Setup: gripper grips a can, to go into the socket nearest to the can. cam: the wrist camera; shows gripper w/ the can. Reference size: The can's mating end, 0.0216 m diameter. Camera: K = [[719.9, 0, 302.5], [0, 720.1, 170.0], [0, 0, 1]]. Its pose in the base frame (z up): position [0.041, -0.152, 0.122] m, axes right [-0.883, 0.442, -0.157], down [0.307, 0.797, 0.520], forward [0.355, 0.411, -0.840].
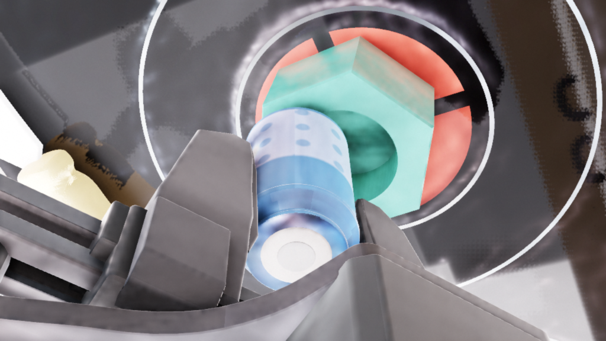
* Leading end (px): [296, 151]
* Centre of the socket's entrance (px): [342, 159]
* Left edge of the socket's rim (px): [289, 145]
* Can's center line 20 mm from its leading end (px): [296, 206]
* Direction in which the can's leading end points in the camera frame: [-0.01, -0.54, 0.84]
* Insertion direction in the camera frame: [0.16, -0.52, 0.84]
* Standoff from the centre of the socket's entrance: 3 mm
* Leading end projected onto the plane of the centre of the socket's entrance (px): [298, 144]
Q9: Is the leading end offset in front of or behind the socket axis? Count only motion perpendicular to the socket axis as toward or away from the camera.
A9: In front
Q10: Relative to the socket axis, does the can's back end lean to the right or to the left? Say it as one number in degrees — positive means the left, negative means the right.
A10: -9
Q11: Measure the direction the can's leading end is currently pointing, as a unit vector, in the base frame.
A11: [0.14, -0.08, -0.99]
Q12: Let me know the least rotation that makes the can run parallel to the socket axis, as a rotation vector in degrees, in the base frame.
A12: [5, 8, 0]
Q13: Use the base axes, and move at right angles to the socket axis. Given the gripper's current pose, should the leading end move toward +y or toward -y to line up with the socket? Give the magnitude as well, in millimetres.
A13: 7 mm +y
